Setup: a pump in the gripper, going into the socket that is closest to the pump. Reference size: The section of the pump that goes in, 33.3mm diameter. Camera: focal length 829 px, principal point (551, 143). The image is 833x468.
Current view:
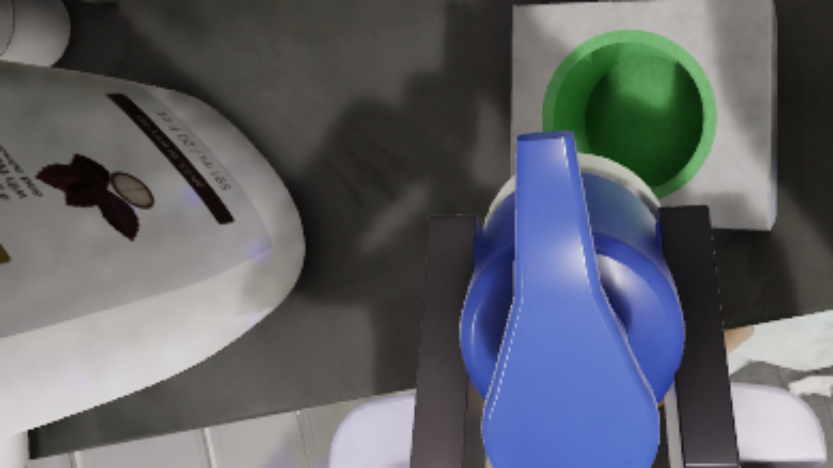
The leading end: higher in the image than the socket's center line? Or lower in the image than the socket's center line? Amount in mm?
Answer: Lower, 24 mm
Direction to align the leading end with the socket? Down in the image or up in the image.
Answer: Up
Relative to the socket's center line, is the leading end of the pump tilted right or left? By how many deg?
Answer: Left, 14°
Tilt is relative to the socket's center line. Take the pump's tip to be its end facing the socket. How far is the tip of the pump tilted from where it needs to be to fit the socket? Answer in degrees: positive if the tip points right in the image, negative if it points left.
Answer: -14°
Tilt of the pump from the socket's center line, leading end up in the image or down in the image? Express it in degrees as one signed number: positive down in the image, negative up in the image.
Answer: -14
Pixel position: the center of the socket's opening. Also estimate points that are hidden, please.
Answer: (626, 117)
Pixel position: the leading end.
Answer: (576, 238)
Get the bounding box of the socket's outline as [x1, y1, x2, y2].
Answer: [553, 41, 703, 191]
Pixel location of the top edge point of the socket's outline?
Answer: (626, 40)
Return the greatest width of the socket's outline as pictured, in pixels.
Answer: 150 px
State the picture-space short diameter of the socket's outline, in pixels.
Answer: 149 px
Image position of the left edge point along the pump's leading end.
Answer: (485, 244)
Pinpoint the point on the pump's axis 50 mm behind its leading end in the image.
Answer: (575, 381)
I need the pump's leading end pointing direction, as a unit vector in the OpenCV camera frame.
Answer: [0.03, -0.24, 0.97]
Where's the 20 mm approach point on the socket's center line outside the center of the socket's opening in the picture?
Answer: (606, 113)
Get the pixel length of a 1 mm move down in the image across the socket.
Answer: 4.4
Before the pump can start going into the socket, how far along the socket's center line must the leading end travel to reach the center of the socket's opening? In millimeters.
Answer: Unclear from nearly end-on: roughly 25 to 45 mm. A side view would help.
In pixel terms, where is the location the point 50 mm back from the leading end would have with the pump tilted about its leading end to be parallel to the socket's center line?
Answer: (471, 279)
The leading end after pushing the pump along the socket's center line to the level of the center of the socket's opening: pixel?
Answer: (621, 221)
